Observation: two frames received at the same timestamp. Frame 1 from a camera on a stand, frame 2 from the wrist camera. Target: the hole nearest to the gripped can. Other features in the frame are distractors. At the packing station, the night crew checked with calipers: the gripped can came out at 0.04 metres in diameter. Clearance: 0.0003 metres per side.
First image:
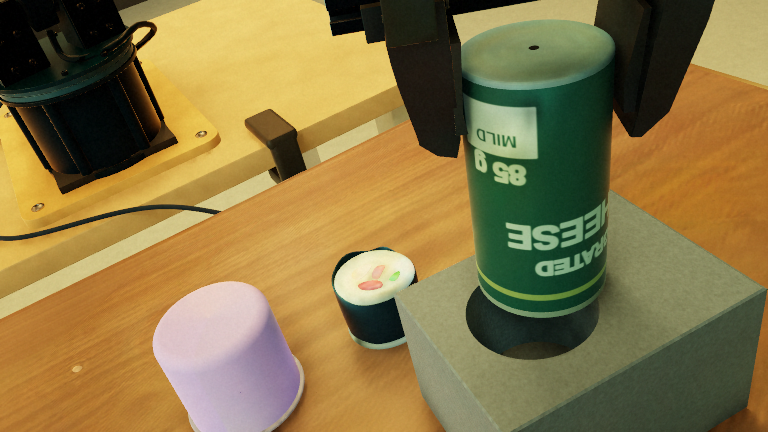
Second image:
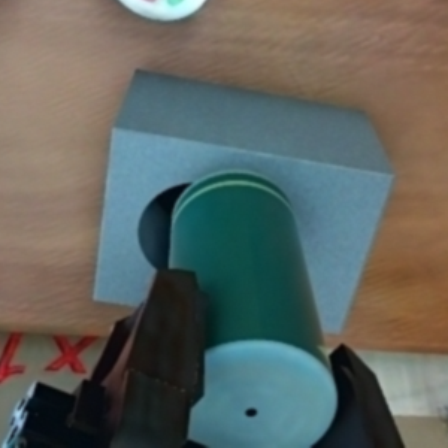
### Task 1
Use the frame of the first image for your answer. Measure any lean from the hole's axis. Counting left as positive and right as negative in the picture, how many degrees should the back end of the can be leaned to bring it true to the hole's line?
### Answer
3°

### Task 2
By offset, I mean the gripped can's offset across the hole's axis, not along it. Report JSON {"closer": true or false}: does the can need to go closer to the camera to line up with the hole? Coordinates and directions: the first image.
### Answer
{"closer": true}

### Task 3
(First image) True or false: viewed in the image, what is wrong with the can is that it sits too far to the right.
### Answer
True

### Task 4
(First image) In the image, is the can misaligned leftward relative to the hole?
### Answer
No
